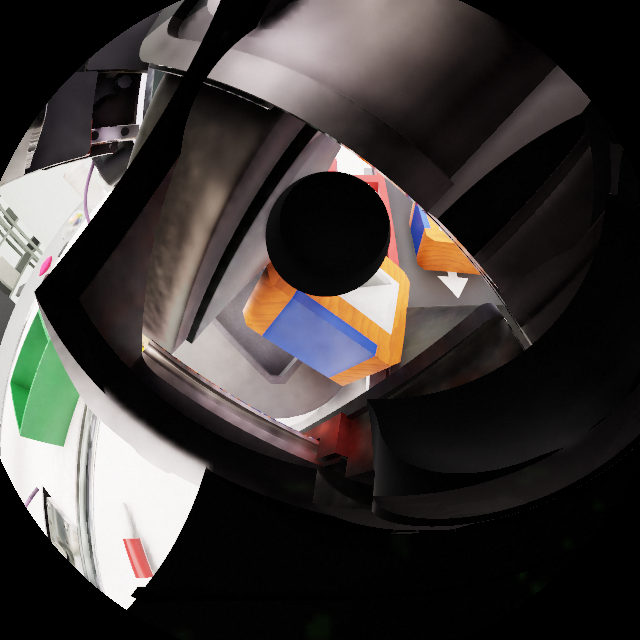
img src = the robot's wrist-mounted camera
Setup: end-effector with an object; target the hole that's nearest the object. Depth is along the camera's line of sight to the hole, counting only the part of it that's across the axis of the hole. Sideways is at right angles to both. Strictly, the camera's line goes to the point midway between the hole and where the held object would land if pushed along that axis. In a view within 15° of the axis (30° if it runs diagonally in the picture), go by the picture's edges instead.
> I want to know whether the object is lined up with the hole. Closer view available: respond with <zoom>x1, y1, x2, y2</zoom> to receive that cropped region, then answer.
<zoom>220, 170, 490, 440</zoom>
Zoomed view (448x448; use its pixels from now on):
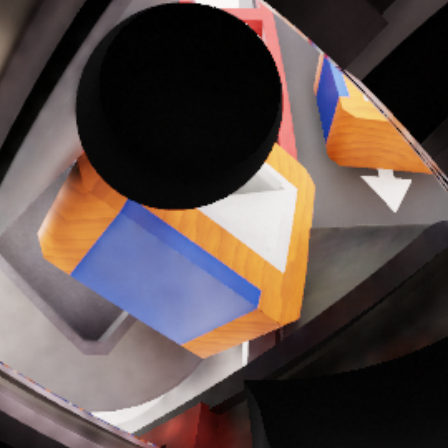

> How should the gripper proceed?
Swing the object's tail end 3° away from the camera, pivoting on its leading end. Turn it 14° clockwise, as seen from its tail end. Shift the object 21 mm left. Then slide it straight in.

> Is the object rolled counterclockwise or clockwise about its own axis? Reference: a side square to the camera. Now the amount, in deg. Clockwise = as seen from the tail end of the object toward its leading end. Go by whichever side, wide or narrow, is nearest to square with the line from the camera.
Counterclockwise, 16°

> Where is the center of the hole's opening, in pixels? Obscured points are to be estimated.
(85, 227)

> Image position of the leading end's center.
(164, 232)

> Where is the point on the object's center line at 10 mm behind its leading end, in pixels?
(181, 216)

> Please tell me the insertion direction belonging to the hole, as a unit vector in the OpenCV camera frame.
[-0.53, 0.46, 0.72]

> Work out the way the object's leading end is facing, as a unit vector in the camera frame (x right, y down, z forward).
[-0.50, 0.43, 0.75]

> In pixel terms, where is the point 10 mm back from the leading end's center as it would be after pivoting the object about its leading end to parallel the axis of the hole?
(182, 215)

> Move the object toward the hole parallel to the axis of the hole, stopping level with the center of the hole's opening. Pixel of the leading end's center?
(128, 265)
